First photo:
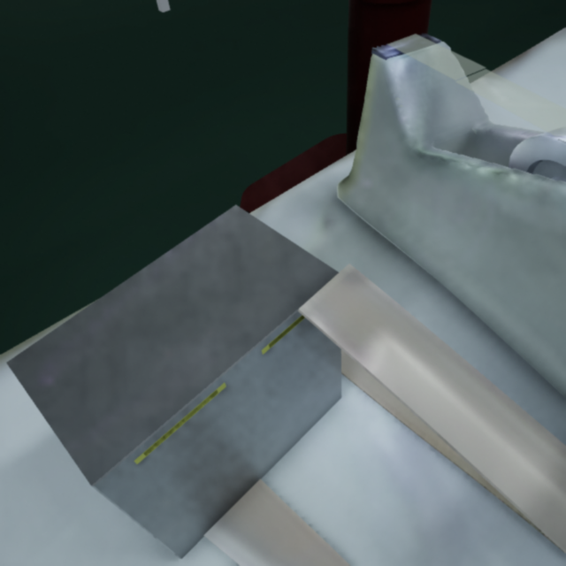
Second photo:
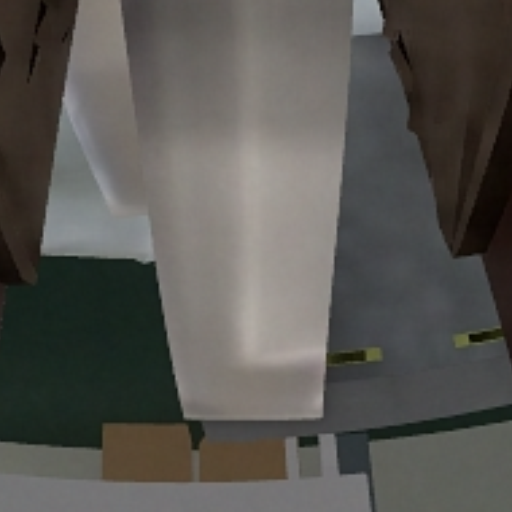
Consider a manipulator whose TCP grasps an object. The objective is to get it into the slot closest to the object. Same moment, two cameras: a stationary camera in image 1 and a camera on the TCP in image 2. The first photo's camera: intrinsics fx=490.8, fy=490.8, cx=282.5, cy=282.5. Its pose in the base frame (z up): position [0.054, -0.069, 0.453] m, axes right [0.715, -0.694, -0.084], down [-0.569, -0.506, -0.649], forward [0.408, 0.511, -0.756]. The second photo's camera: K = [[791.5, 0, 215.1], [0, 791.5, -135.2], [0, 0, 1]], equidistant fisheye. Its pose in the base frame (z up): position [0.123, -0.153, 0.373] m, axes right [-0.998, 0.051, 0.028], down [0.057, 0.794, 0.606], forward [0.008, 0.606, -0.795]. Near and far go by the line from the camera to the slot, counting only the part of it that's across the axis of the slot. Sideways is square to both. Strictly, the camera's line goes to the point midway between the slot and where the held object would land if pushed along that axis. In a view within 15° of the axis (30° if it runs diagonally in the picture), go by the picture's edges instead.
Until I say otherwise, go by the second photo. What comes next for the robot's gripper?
Tilt the object's rear end 12 degrees down in the image, pivoting on its leading end. Turn it 6 degrees counterclockwise, as seen from its rear end. Shift the object 8.9 mm right and 11.6 mm up in the image. Then slide it straight in.
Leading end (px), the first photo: (323, 285)
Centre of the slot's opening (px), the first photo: (298, 320)
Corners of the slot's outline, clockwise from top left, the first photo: (268, 344), (325, 294), (326, 298), (269, 348)
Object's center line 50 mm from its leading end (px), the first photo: (459, 400)
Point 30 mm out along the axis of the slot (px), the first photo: (373, 378)
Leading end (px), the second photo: (252, 418)
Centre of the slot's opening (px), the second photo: (298, 362)
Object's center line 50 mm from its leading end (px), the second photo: (240, 271)
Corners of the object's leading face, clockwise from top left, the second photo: (184, 413), (321, 415), (321, 420), (184, 418)
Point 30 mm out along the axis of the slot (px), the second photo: (305, 311)
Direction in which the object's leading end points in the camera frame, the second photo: [0.07, 0.90, 0.43]
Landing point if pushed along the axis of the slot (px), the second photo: (253, 420)
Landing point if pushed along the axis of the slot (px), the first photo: (317, 281)
